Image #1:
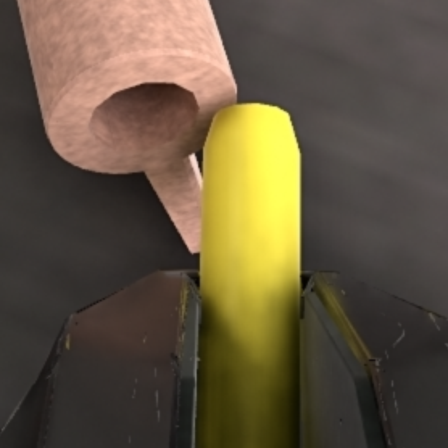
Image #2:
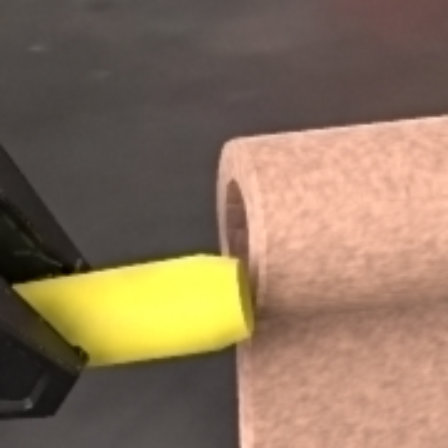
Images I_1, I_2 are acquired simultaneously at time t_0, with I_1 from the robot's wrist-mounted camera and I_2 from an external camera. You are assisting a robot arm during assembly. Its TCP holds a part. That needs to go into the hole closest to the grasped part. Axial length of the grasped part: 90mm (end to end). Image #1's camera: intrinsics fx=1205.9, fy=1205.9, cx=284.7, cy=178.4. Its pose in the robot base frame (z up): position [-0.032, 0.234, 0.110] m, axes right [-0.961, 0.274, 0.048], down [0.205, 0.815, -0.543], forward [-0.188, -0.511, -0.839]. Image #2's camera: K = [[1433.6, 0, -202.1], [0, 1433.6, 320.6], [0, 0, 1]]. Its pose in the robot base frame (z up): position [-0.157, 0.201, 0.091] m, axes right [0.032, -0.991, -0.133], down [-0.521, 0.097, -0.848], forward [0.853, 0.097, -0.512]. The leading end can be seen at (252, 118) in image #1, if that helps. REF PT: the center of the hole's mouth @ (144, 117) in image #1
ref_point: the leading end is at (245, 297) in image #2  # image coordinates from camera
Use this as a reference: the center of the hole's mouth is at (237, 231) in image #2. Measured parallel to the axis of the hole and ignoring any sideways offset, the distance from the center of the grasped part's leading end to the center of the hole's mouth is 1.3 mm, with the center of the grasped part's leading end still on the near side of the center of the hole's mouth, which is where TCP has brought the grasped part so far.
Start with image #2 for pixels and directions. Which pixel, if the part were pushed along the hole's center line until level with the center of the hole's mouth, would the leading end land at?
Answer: (261, 295)
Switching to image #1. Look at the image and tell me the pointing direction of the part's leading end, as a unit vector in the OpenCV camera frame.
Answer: [0.00, -0.94, 0.34]
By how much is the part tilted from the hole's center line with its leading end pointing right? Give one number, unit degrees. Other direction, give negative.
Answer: 17
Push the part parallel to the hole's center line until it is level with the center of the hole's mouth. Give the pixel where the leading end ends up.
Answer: (248, 106)
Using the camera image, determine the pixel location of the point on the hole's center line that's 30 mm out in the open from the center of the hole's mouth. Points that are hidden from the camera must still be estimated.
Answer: (232, 444)
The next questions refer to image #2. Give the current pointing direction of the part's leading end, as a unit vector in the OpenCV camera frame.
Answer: [0.89, -0.14, -0.43]
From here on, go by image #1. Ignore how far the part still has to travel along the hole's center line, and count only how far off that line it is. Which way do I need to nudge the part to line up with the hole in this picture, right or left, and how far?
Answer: Left, 9 mm
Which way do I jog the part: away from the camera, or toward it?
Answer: toward
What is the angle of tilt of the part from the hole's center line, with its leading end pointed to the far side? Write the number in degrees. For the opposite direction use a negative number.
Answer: -11
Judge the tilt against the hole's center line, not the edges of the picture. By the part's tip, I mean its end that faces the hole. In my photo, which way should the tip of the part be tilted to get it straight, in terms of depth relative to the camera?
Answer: Away from the camera
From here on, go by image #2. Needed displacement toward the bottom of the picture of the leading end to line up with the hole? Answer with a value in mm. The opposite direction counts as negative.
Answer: -6
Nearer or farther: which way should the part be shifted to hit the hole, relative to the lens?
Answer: Farther
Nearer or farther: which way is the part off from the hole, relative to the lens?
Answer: Nearer
